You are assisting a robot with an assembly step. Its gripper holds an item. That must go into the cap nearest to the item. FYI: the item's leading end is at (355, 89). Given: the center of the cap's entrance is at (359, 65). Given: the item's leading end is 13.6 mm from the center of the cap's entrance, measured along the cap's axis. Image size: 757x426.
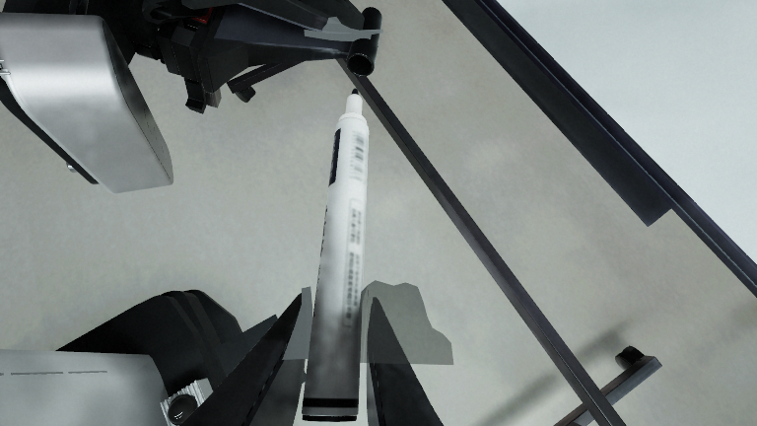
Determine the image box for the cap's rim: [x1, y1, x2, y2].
[348, 55, 371, 75]

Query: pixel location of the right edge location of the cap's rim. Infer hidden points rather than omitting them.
(371, 69)

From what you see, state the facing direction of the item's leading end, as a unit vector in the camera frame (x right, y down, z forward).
[0.02, -0.87, 0.50]

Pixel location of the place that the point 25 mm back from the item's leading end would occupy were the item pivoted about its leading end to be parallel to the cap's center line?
(345, 130)

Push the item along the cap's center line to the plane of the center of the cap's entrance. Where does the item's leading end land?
(360, 68)

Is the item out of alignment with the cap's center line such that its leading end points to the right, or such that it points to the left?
Left

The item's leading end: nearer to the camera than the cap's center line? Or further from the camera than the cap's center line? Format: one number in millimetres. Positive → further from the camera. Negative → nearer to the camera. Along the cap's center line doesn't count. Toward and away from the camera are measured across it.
+2

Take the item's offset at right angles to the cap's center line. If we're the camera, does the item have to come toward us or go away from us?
toward us

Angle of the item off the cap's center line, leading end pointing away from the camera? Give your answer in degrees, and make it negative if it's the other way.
+8

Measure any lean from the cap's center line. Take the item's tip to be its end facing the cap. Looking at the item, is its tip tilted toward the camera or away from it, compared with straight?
away
